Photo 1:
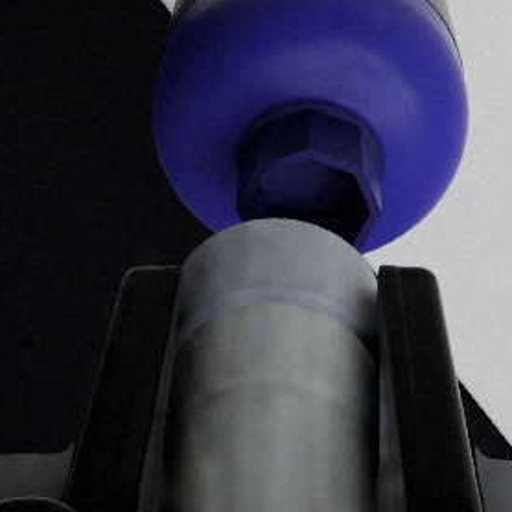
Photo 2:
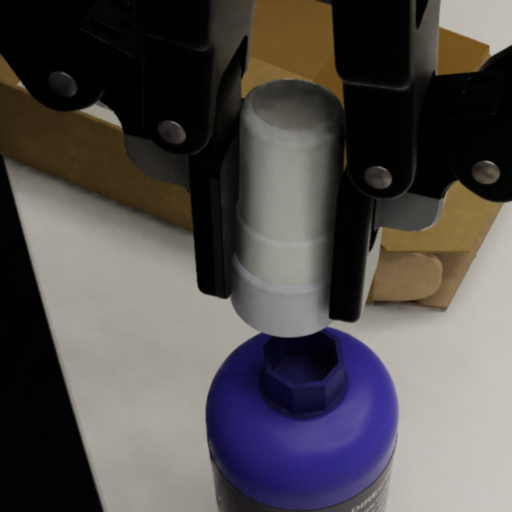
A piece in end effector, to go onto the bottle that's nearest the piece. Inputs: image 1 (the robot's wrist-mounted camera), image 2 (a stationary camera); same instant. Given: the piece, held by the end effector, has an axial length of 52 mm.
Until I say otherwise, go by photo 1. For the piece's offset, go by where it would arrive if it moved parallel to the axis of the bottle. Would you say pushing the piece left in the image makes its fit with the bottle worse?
Yes

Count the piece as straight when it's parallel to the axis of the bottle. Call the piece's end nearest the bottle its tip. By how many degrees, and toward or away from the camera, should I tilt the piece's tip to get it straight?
4 degrees, toward the camera.

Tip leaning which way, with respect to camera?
Away from the camera.

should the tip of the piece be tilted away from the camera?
no
